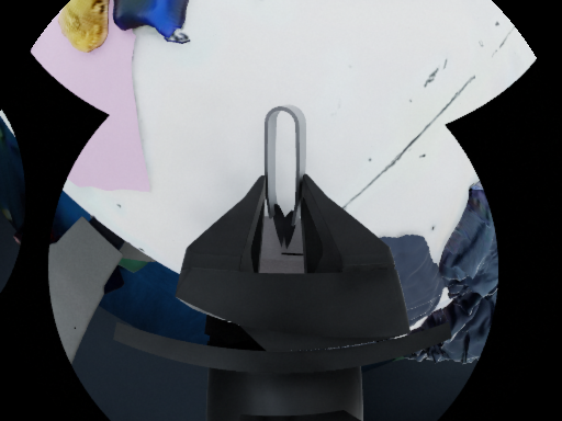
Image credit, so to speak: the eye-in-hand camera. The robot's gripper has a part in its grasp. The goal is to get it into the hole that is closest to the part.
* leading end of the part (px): (284, 248)
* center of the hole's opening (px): (292, 254)
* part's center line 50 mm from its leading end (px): (285, 195)
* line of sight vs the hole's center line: 45 degrees
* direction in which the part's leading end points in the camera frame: [0.00, 0.80, 0.59]
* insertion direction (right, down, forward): [-0.01, 0.84, 0.55]
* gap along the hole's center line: 6 mm
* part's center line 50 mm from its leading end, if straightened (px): (285, 193)
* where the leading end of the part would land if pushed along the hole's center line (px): (283, 254)
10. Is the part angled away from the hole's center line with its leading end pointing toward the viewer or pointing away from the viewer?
away
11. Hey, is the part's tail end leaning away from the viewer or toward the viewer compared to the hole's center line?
toward
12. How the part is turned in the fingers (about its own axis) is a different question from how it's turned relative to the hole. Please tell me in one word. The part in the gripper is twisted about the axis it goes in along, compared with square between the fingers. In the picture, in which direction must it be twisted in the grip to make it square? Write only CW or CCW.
CCW
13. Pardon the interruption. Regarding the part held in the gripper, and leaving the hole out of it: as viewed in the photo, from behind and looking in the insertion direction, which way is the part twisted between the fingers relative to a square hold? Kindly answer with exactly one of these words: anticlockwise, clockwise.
clockwise
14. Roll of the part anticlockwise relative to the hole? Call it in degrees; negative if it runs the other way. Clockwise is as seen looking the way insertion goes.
-27
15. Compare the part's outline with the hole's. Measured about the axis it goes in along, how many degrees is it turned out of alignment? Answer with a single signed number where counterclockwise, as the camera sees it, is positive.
-27 degrees
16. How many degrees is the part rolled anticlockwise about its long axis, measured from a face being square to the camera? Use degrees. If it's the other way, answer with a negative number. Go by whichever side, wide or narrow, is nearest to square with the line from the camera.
-31
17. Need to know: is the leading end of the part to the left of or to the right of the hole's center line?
left
